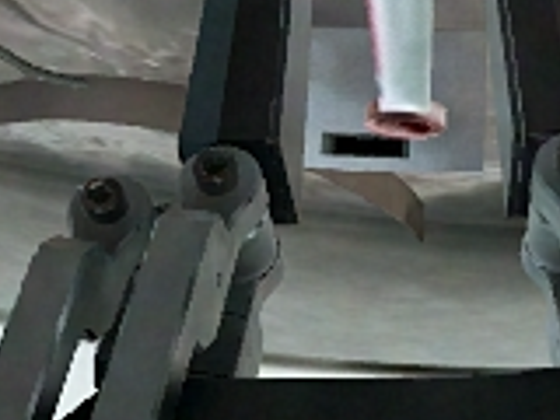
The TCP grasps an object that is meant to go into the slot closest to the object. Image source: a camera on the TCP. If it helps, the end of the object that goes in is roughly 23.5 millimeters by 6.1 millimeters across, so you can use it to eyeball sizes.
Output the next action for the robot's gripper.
Tilt the object's rear end 13 deg toward the bottom of the picture, pivoting on its leading end. Move the object 14 mm to the left and 5 mm toward the bottom of the picture. Then slide it straight in.
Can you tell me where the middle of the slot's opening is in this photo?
[364, 145]
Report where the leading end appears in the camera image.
[406, 129]
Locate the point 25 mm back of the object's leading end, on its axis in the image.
[404, 104]
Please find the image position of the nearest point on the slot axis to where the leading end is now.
[361, 144]
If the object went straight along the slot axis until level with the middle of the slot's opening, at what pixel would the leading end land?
[408, 131]
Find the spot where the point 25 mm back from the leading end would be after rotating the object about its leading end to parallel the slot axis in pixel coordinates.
[402, 124]
